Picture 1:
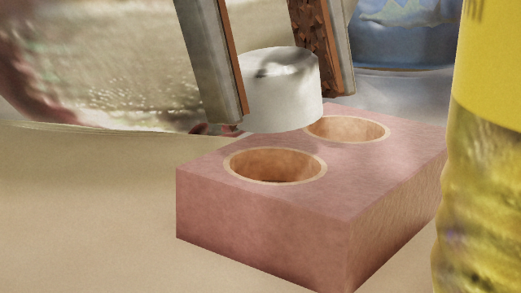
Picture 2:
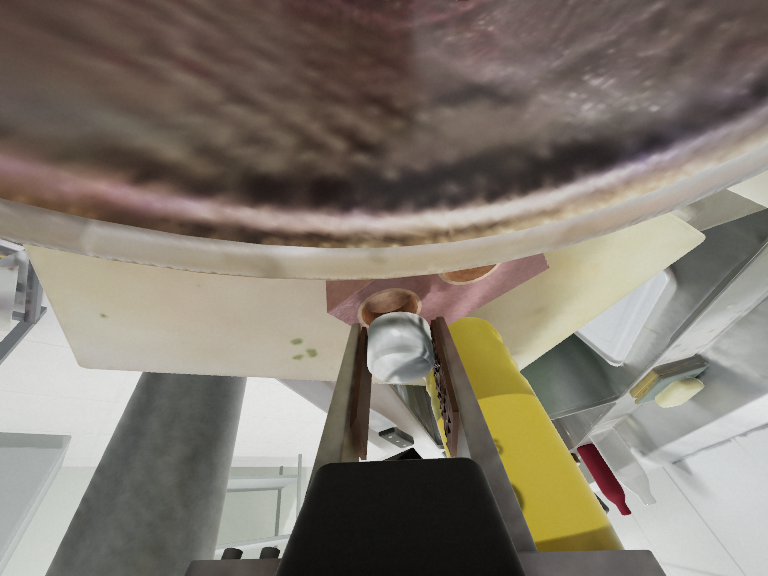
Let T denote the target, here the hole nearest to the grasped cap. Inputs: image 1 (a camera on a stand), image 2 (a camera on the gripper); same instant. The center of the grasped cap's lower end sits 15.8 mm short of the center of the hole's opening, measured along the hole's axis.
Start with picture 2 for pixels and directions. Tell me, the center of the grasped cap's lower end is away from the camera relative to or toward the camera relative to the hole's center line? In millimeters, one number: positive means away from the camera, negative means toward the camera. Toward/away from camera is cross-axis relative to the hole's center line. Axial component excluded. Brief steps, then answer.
Picture 2: leading end at (398, 331), hole at (389, 311)
Picture 1: leading end at (277, 116), hole at (275, 164)
Let g be the gap along the axis, d the offset away from picture 2's camera, and s the offset to the right in picture 2
s ≈ 1.8 mm
In picture 2 it looks 10.5 mm out along the axis: 0.78 g + 0.62 d = 10.5
In picture 1 it looks 16.0 mm out along the axis: 0.93 g - 0.32 d + 0.18 s = 16.0
Solving: g = 15.8 mm, d = -3.0 mm
Answer: -3.0
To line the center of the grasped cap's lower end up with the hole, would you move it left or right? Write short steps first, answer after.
Leading end at (398, 331), hole at (389, 311)
Gap along the axis ≈ 15.8 mm
Pushed straight in, it lands at (392, 307)
Its miss has a component of 3.4 px right
Scale that way ≈ 1.89 px/mm
Offset = 3.4 / 1.89 = 1.8 mm
Answer: left
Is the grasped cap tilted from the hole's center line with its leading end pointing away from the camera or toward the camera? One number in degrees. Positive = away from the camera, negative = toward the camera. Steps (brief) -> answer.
If it were straight, the grasped cap would be seen about 56° from end-on
It's seen about 54° from end-on
Its tail end leans 56 - 54 = 2° toward the camera, so its leading end points away from the camera
Answer: 2
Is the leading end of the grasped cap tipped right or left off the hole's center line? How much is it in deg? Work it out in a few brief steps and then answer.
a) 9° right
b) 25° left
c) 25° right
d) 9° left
Leading end at (398, 331)
20 mm back along its center line: (401, 369)
If it were straight, that would be at (408, 369)
The difference has a component of 7.4 px left
At about 2.3 px/mm, that's 7.4 / 2.3 = 3.2 mm
Its tail end leans asin(3.2 / 20) = 9° that way, so its leading end points right
Answer: a
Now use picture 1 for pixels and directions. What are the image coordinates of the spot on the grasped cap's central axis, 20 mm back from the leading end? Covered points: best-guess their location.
(270, 57)
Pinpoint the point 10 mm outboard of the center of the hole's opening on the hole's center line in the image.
(276, 136)
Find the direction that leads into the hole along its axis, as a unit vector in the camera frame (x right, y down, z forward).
[-0.04, 0.94, 0.34]
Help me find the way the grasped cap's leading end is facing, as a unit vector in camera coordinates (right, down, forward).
[0.12, 0.92, 0.38]
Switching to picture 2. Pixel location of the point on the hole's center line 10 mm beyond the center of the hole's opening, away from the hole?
(393, 326)
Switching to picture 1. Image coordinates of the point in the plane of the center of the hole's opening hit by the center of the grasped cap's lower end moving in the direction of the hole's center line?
(275, 160)
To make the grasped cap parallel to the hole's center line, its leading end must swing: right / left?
left
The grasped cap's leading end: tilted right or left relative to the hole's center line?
right
